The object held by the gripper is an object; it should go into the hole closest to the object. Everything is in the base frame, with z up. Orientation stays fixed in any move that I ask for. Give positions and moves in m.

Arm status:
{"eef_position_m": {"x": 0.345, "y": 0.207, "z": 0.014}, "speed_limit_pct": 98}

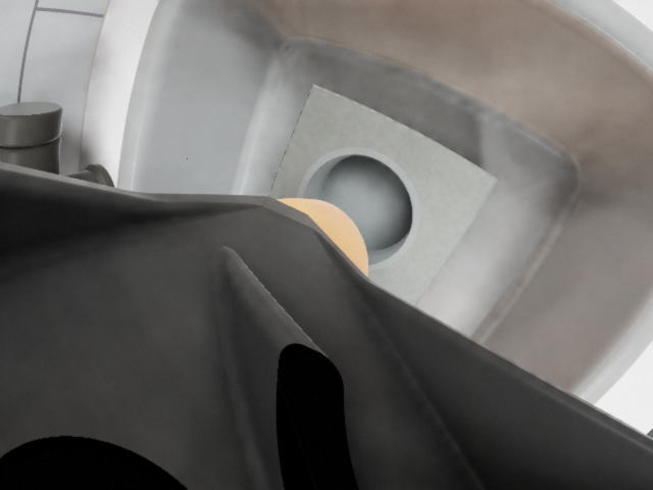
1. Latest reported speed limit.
98%
